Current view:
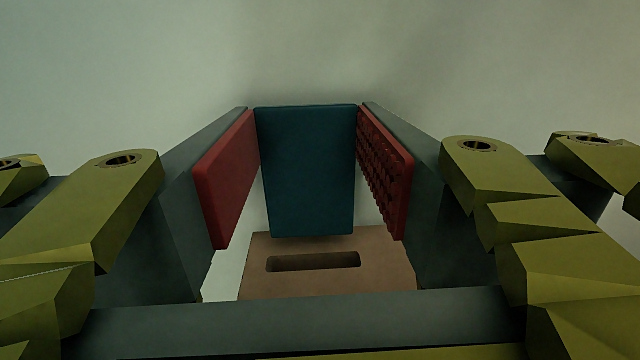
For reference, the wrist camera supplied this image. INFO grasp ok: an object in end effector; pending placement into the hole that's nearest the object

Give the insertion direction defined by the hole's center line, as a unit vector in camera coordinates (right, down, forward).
[0.03, 0.84, 0.54]
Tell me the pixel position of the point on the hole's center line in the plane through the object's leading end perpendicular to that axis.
x=312, y=250
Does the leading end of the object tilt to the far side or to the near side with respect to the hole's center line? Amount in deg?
5.4° to the near side
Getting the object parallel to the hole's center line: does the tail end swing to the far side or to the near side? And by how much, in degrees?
5.4° to the near side
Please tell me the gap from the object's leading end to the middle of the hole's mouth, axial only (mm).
7.6
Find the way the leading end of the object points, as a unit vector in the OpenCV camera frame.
[0.03, 0.89, 0.45]
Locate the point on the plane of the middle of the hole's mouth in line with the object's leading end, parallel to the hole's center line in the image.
x=312, y=245
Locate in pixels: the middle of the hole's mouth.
x=313, y=261
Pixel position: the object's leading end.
x=312, y=234
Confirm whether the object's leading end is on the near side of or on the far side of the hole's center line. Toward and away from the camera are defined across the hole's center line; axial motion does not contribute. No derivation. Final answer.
far side
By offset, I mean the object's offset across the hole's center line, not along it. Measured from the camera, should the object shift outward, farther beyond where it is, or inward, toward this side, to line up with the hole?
Inward
